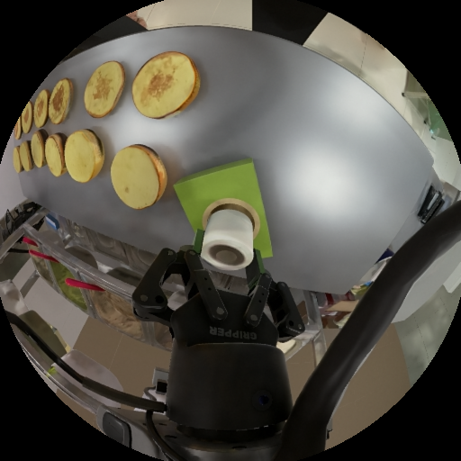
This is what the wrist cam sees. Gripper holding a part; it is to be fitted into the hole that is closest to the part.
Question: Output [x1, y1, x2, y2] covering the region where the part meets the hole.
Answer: [200, 170, 300, 270]
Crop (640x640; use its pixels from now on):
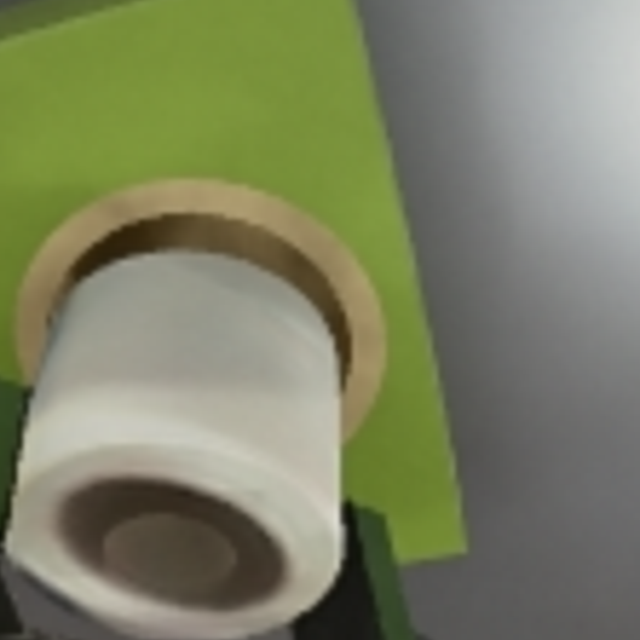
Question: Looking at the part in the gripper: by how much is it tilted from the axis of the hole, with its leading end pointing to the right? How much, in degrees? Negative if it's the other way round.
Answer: -3.0
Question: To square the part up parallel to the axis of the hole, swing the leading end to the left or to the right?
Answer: right
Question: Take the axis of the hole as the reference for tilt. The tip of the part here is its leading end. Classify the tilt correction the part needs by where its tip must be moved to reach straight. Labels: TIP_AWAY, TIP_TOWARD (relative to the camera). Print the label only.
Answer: TIP_AWAY
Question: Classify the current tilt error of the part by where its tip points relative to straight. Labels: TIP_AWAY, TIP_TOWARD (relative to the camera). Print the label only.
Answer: TIP_TOWARD
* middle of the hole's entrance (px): (197, 351)
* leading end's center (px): (190, 363)
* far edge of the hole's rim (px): (175, 467)
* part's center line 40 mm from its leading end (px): (172, 524)
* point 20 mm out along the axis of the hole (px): (186, 409)
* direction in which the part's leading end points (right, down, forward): [0.07, -0.70, 0.71]
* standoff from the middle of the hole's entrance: 6.2 mm
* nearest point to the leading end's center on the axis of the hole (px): (194, 368)
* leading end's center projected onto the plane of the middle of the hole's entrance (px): (193, 346)
